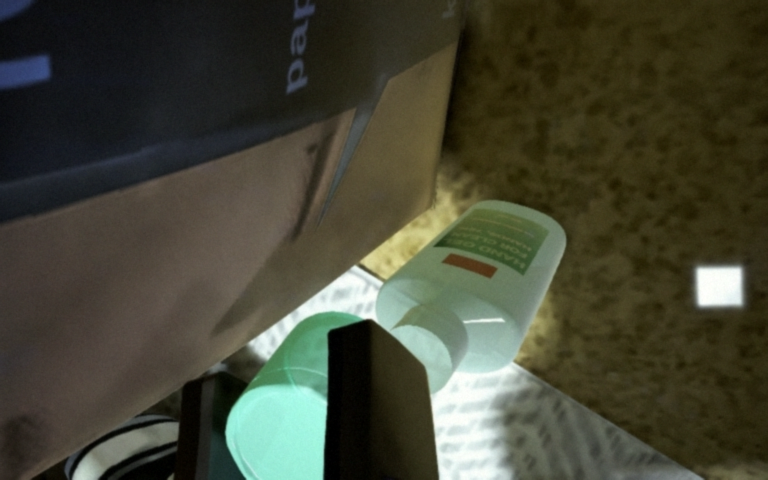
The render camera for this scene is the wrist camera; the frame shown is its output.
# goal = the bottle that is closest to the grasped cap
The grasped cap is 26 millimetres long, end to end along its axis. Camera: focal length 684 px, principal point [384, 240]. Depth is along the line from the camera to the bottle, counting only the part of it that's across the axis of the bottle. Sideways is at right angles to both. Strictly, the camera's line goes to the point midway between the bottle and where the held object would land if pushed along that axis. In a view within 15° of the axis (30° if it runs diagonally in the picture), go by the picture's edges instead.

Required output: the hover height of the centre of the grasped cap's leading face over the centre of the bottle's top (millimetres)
29.0
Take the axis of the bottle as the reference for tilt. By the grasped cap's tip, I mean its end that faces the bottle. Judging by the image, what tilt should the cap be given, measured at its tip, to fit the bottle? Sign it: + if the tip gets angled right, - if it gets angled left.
9°
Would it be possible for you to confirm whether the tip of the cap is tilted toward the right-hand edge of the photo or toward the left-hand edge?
It is tilted toward the left-hand edge.
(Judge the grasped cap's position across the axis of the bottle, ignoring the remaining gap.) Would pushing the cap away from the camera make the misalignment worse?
No
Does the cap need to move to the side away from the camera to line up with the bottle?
Yes
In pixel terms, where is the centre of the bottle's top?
[414, 361]
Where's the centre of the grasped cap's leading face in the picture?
[340, 365]
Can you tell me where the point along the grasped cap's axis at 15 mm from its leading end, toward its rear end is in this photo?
[315, 410]
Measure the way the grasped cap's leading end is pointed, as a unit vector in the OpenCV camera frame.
[0.22, -0.33, 0.92]
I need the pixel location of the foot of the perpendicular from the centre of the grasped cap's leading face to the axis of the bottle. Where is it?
[361, 429]
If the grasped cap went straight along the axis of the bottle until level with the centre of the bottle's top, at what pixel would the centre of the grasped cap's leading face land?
[398, 306]
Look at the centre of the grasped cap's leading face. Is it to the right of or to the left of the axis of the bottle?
left
